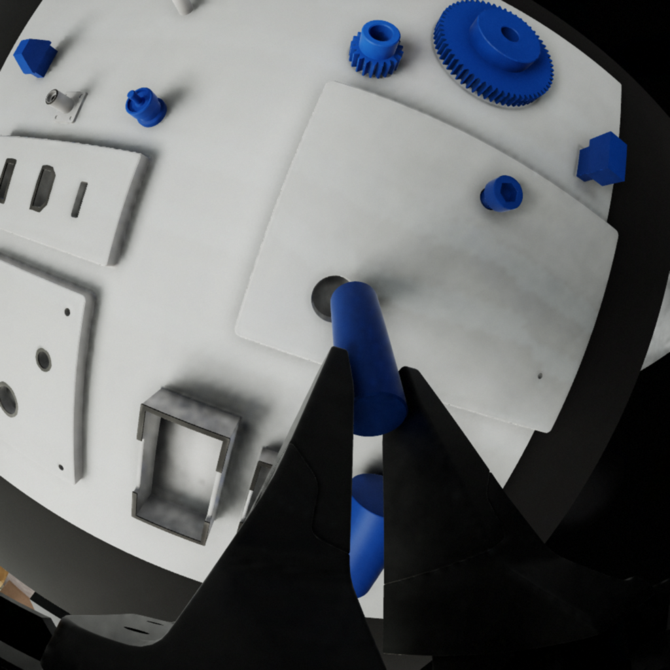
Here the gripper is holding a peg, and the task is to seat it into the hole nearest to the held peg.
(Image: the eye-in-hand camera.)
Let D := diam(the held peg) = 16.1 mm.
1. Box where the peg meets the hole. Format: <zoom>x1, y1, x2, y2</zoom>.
<zoom>200, 200, 480, 480</zoom>
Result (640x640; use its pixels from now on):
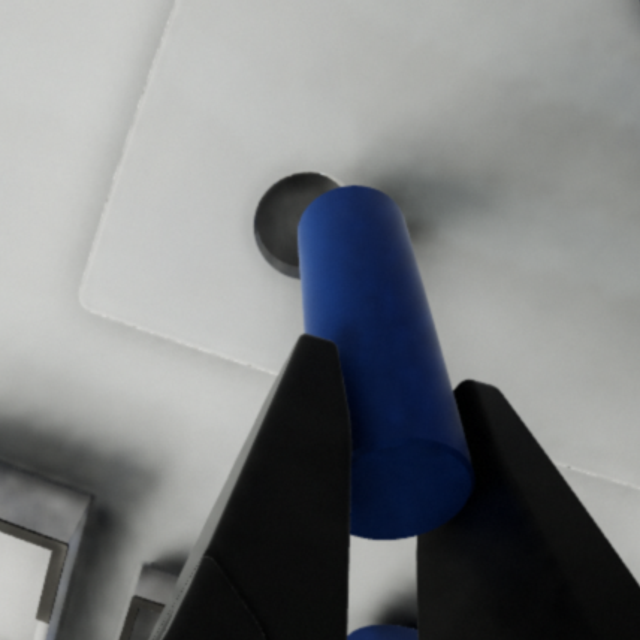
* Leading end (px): (351, 231)
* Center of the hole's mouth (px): (308, 226)
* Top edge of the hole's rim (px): (308, 172)
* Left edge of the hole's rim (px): (254, 226)
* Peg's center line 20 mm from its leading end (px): (366, 314)
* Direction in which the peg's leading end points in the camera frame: [-0.05, -0.61, 0.79]
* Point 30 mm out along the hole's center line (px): (320, 247)
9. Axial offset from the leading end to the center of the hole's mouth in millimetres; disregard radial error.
Can't tell exactly when looking along the axis: about 0 to 9 mm. A look from the side would help.
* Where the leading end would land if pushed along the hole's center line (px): (347, 227)
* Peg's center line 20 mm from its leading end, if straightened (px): (367, 246)
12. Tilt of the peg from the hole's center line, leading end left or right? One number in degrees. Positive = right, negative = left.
-0.5
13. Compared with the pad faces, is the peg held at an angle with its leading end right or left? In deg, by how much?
0.9° left
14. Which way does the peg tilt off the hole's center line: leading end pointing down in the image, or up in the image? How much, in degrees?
26.6° up
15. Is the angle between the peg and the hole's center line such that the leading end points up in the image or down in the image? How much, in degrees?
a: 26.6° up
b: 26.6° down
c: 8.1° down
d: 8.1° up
a
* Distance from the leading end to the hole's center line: 6.1 mm
